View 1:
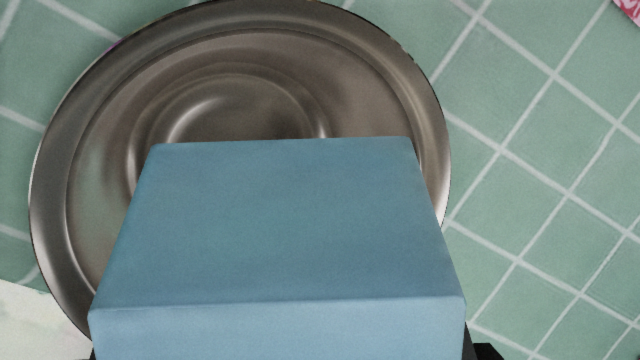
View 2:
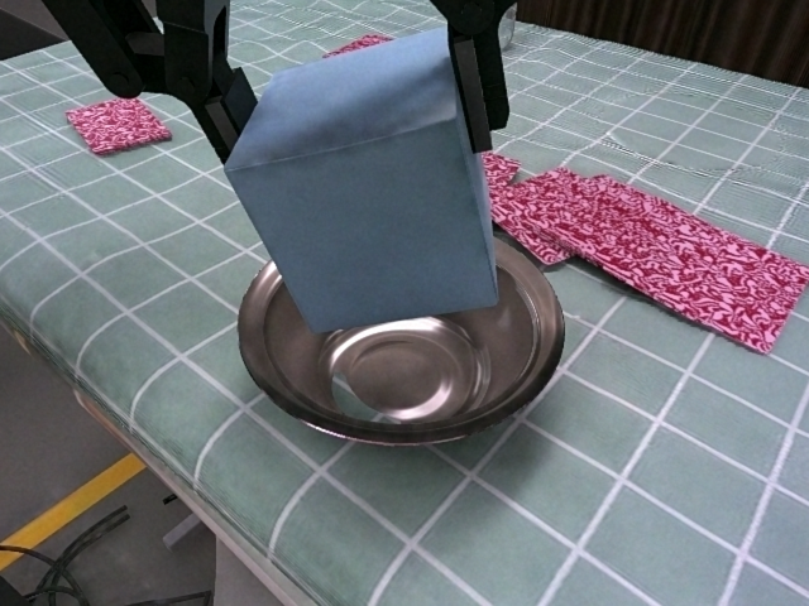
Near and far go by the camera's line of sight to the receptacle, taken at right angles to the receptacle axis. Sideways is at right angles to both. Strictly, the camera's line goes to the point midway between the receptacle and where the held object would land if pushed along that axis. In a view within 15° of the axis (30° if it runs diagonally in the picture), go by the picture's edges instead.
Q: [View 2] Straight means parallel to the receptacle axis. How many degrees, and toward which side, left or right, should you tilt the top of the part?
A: 16 degrees, right
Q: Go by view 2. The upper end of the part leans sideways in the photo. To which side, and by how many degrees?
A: Left, 16°
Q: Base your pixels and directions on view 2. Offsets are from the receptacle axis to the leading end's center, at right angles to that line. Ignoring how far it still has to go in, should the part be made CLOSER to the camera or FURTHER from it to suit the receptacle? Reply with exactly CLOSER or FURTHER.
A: CLOSER
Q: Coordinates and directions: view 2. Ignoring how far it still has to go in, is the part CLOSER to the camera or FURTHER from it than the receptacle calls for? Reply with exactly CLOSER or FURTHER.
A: FURTHER
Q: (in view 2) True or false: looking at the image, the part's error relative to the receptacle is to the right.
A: True
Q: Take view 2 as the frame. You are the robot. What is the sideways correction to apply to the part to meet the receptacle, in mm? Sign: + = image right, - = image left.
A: -1.8 mm
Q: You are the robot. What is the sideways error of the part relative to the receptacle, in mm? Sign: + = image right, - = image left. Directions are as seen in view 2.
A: +1.8 mm
